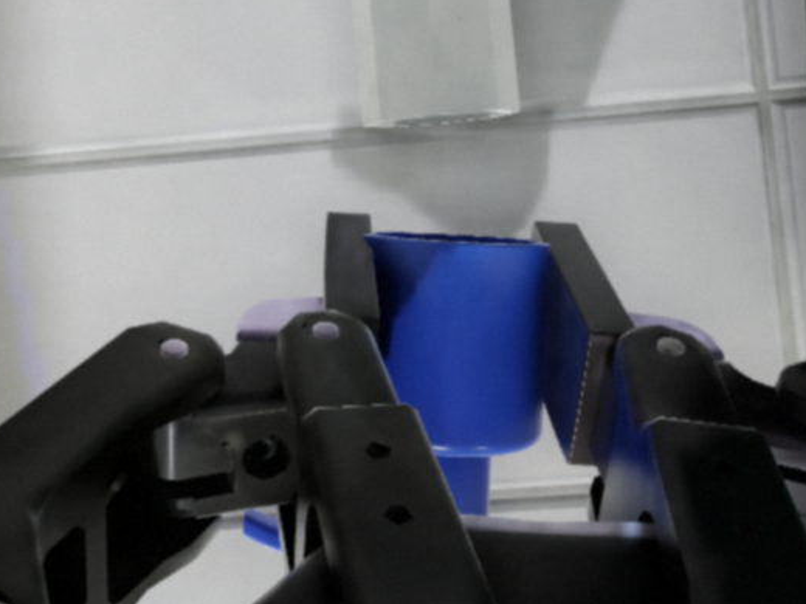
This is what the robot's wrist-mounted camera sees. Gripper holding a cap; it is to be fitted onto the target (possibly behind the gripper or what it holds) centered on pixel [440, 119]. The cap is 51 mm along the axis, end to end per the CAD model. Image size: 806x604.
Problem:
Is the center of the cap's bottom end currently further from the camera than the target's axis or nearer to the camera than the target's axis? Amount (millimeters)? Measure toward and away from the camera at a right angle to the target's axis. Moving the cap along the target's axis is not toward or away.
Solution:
Unclear from this view: somewhere between 5 mm nearer and 11 mm further. I'd look again from closer, or from another side.
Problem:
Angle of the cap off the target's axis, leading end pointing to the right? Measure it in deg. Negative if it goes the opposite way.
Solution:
+7
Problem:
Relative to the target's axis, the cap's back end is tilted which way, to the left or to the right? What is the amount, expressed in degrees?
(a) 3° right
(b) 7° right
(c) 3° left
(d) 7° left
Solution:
d
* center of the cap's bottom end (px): [454, 237]
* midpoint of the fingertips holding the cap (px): [443, 272]
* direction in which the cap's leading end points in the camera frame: [0.05, -1.00, 0.03]
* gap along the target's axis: 19 mm
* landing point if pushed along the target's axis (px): [443, 118]
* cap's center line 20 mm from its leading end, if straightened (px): [466, 364]
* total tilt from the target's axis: 7°
